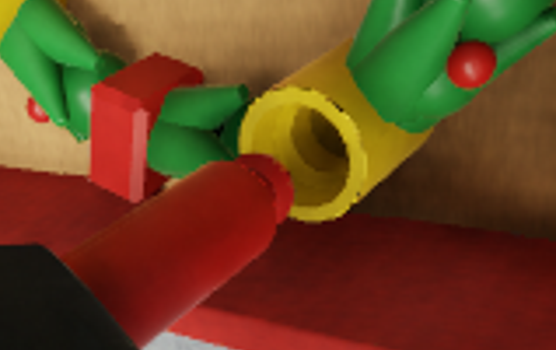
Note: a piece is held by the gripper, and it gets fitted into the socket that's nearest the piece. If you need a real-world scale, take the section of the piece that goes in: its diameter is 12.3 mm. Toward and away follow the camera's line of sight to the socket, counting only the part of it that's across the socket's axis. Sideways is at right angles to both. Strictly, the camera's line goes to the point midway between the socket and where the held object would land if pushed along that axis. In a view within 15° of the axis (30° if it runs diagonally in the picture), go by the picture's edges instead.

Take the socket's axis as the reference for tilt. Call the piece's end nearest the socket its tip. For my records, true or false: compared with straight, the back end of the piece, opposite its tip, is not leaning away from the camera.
True
